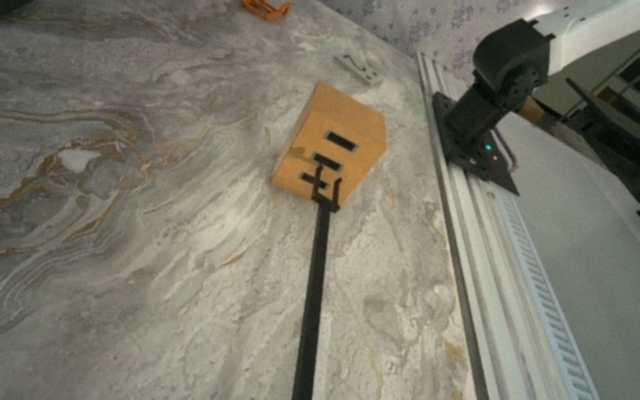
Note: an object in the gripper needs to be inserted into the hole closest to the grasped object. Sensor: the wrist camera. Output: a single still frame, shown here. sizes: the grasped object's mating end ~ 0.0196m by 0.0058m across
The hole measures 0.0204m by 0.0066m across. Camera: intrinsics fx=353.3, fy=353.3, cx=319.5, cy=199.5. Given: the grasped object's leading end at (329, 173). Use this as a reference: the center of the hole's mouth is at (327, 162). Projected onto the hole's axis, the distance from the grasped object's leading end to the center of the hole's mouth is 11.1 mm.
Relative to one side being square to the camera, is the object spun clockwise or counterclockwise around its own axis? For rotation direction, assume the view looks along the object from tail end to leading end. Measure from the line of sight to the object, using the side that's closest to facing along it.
clockwise
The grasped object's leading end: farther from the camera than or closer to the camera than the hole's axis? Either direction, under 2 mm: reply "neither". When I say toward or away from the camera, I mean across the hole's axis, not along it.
neither
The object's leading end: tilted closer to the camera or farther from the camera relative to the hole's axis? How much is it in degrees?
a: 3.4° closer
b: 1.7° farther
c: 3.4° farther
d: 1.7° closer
b
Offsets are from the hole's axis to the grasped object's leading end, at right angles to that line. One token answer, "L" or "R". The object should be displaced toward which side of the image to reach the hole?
L
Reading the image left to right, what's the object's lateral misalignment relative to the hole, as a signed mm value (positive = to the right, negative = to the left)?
+2.5 mm
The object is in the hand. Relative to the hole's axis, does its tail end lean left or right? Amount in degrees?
right, 0.5°
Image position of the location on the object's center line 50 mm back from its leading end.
(323, 221)
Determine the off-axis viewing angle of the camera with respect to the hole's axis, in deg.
36.3°
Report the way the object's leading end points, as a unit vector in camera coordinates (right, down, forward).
[0.09, -0.65, 0.76]
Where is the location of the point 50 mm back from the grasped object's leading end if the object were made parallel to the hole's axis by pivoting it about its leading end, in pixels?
(322, 223)
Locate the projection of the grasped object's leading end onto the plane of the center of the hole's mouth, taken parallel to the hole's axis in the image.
(330, 163)
